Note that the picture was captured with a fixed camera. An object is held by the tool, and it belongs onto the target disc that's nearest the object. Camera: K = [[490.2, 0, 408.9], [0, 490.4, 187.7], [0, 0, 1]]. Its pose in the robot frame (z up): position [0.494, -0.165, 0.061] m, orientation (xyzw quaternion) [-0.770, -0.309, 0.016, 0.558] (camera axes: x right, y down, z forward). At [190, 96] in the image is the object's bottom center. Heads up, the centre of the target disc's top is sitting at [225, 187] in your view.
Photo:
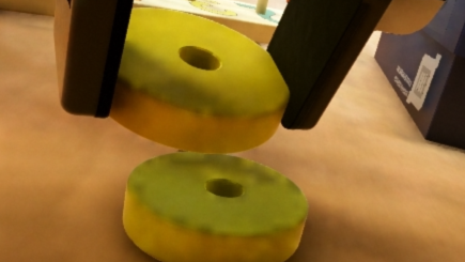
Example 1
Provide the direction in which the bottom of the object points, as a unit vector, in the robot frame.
[-0.24, 0.11, -0.96]

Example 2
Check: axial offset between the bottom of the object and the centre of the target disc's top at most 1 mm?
No

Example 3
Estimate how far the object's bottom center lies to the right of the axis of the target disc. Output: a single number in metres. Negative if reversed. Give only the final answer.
-0.0096

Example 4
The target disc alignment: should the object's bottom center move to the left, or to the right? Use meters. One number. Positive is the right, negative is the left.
0.0096
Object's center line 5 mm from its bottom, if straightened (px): [194, 73]

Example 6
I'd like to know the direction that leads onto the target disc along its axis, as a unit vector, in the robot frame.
[0.00, 0.00, -1.00]
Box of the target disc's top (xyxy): [127, 149, 308, 235]

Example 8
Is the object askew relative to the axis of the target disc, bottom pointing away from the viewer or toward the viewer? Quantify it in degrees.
Away, 15°

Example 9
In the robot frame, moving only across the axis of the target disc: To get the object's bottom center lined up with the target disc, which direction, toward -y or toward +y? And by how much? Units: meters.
+y, 0.0017 m

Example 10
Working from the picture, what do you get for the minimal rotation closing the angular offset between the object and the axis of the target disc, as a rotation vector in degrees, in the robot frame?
[-6, -14, 0]

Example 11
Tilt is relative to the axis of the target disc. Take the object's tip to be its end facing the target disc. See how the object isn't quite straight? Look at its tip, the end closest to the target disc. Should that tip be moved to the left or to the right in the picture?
Right

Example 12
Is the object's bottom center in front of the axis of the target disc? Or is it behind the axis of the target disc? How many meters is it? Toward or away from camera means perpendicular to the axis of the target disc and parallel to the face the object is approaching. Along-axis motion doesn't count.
Behind, 0.0082 m

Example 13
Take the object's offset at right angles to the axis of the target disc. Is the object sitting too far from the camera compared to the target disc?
Yes
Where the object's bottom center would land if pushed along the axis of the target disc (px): [179, 162]
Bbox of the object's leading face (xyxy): [83, 45, 278, 156]
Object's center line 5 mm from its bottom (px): [195, 76]
